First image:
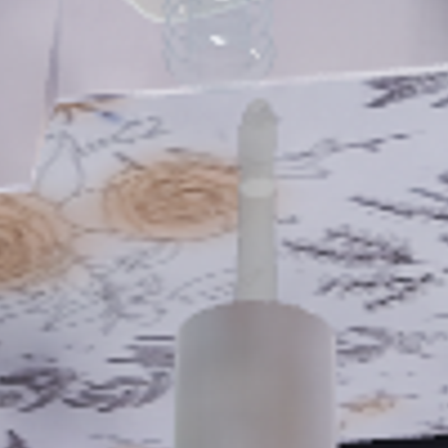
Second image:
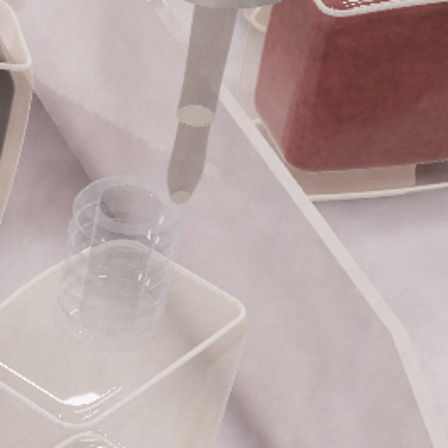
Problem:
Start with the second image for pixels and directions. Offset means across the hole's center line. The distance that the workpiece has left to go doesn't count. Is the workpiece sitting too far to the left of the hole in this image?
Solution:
No

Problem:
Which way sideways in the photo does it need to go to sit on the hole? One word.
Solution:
left

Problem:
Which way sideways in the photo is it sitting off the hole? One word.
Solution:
right

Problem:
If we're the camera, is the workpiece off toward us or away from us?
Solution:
toward us

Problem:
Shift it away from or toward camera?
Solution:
Away

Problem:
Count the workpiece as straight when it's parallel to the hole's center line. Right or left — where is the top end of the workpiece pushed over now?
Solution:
It is pushed over to the left.

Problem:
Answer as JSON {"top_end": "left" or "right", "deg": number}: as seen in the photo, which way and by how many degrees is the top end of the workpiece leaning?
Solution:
{"top_end": "left", "deg": 2}
